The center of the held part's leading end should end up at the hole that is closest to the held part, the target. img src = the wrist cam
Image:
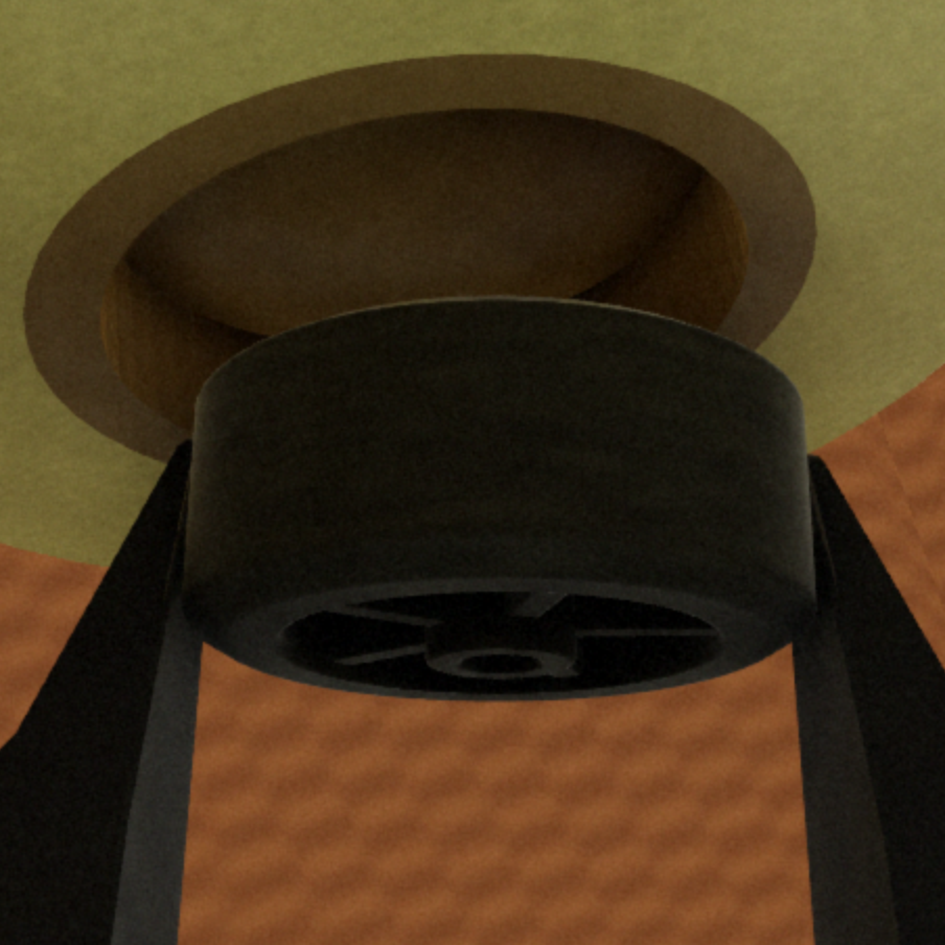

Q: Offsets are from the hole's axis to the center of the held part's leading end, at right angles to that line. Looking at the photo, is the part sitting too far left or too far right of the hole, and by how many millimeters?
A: Too far right, 3.8 mm
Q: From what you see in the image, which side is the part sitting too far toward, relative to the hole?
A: The right
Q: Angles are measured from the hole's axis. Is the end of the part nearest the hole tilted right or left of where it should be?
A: right
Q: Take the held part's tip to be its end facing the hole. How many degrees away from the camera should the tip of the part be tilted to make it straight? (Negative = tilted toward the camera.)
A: 7°
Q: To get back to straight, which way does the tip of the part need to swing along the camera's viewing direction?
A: Away from the camera
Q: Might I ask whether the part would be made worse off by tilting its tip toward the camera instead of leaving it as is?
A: Yes
